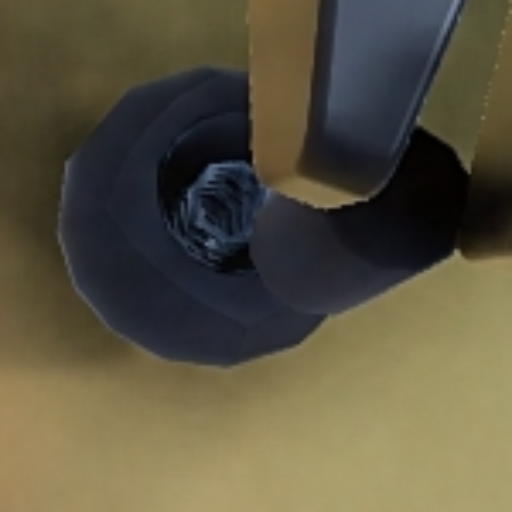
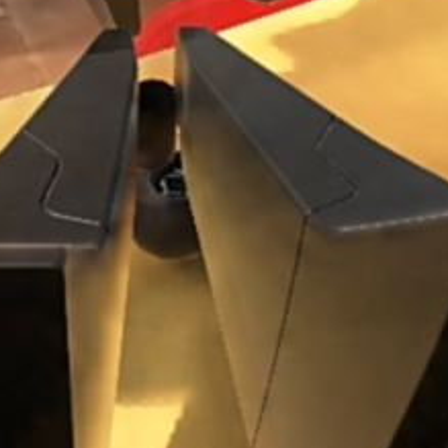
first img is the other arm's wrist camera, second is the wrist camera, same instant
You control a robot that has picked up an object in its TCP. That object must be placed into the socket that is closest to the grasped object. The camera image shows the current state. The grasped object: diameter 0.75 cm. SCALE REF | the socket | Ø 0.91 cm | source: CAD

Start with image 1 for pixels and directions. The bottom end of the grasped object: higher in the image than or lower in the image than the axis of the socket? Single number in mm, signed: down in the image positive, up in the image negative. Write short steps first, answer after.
Leading end at (316, 248), socket at (243, 191)
Gap along the axis ≈ 2.6 mm
Pushed straight in, it lands at (302, 256)
Its miss has a component of 65.4 px down in the image
Scale that way ≈ 17.46 px/mm
Offset = 65.4 / 17.46 = 3.7 mm
=> +3.7
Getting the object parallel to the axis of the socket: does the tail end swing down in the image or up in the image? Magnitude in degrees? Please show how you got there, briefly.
Leading end at (316, 248)
10 mm back along its center line: (380, 206)
If it were straight, that would be at (378, 212)
The difference has a component of 6.5 px up in the image
At about 19.6 px/mm, that's 6.5 / 19.6 = 0.3 mm
Its tail end leans asin(0.3 / 10) = 2° that way, so its leading end points down in the image
=> 2 degrees down
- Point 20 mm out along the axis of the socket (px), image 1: (361, 103)
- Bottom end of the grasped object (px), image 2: (150, 153)
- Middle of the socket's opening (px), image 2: (178, 175)
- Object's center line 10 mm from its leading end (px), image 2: (152, 107)
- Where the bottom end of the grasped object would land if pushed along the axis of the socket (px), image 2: (149, 165)
